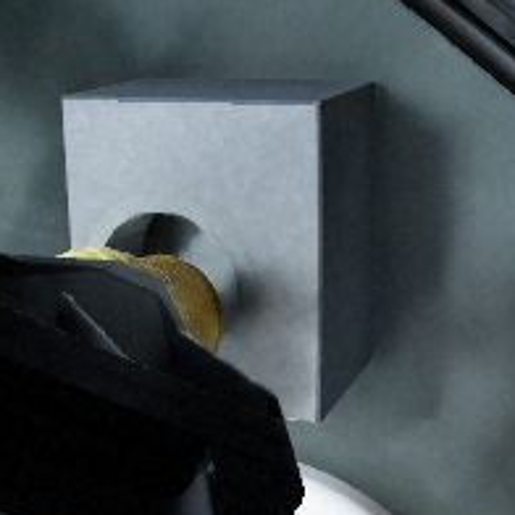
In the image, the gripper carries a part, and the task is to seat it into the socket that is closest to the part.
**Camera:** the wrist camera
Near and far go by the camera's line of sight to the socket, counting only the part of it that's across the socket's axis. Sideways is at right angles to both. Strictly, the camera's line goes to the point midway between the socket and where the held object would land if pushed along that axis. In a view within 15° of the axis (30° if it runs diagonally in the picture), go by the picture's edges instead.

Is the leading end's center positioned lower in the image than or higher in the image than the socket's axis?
Lower
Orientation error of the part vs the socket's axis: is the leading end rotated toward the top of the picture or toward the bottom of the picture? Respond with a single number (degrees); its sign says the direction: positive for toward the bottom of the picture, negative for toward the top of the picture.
11
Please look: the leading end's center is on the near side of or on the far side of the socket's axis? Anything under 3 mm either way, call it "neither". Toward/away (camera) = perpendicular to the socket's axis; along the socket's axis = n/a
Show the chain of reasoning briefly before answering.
Leading end at [181, 313], socket at [165, 288]
Gap along the axis ≈ 2.6 mm
Pushed straight in, it lands at [186, 309]
Its miss has a component of 6.0 px to the near side
Scale that way ≈ 3.54 px/mm
Offset = 6.0 / 3.54 = 1.7 mm
So: neither
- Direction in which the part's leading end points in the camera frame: [0.67, -0.08, 0.74]
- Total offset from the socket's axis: 6.9 mm
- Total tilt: 12°
